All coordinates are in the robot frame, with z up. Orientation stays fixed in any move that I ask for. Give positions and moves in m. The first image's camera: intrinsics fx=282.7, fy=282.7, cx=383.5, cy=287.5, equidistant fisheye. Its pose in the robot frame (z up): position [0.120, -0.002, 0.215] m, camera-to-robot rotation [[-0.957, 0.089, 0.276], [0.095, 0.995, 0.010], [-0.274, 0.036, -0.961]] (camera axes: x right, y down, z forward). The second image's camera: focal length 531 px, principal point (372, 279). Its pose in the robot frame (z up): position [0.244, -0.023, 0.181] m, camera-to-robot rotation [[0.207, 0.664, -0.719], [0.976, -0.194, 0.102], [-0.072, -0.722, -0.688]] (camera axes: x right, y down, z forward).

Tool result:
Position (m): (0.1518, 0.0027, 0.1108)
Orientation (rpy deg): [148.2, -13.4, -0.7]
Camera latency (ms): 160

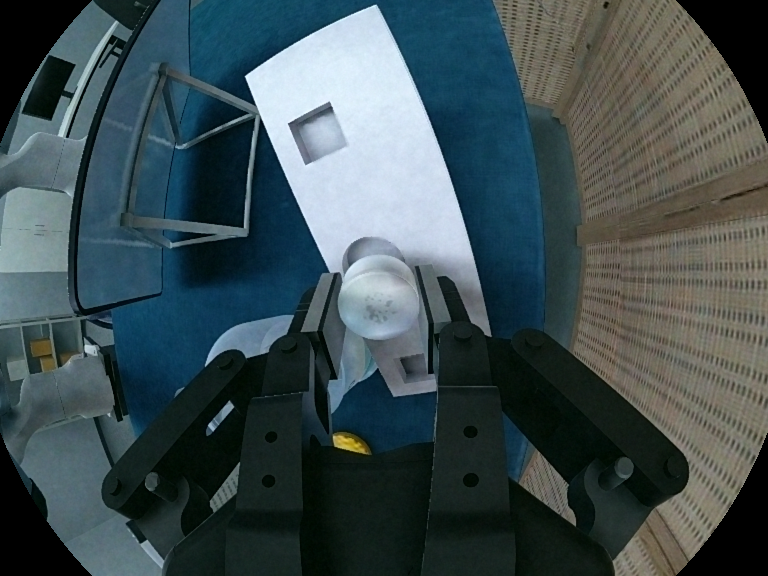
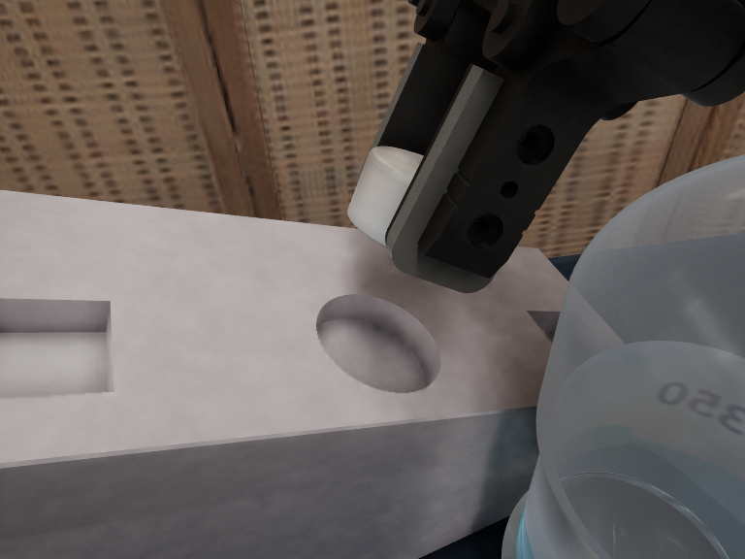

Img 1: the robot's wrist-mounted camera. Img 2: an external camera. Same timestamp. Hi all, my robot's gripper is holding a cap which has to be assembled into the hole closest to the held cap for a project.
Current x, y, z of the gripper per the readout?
(0.1518, 0.0027, 0.1108)
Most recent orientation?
[148.2, -13.4, -0.7]
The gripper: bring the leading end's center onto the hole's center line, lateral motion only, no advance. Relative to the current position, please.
(0.0083, 0.0011, -0.0003)
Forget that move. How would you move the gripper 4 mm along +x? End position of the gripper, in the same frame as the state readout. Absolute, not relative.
(0.1558, 0.0027, 0.1108)
